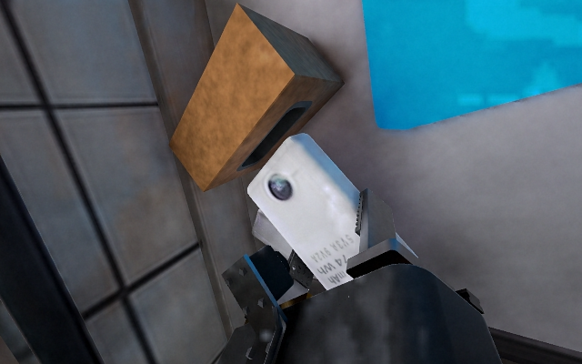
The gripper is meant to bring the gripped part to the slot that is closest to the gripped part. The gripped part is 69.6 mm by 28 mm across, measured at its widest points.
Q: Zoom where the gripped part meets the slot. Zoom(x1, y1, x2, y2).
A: zoom(150, 70, 400, 320)
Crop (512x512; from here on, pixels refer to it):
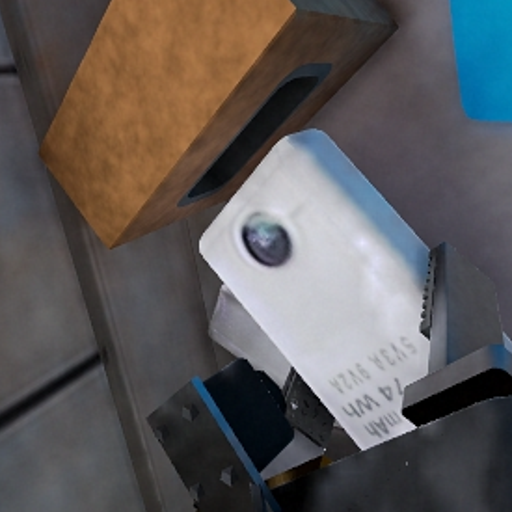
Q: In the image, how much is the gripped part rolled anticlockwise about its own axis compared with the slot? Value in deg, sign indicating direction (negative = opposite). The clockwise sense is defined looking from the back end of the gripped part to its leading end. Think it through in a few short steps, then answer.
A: Across its leading end, its midline runs from (211, 232) to (296, 129)
Matched to the slot, that would run from (210, 232) to (297, 128)
So it's rolled about 1° anticlockwise
=> 1
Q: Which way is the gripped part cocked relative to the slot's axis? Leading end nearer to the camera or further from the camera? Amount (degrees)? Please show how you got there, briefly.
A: If it were straight, the gripped part would be seen about 79° from end-on
It's seen about 76° from end-on
Its back end leans 79 - 76 = 3° nearer to the camera, so its leading end points further from the camera
=> 3° further
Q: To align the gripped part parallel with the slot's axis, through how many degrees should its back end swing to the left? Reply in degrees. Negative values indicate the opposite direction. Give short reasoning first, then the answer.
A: Leading end at (249, 186)
50 mm back along its center line: (334, 285)
If it were straight, that would be at (328, 288)
The difference has a component of 6.7 px to the right
At about 2.64 px/mm, that's 6.7 / 2.64 = 2.5 mm
Its back end leans asin(2.5 / 50) = 3° that way, so its leading end points to the left
=> 3
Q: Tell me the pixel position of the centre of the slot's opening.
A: (249, 141)
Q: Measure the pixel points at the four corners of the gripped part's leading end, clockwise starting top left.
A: (280, 133), (311, 124), (227, 224), (194, 240)
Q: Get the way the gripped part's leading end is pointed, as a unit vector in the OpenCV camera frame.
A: [-0.65, -0.76, 0.11]
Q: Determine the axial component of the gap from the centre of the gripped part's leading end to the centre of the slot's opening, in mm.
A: 13.9
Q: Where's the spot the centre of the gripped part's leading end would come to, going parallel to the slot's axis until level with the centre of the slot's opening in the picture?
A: (228, 158)
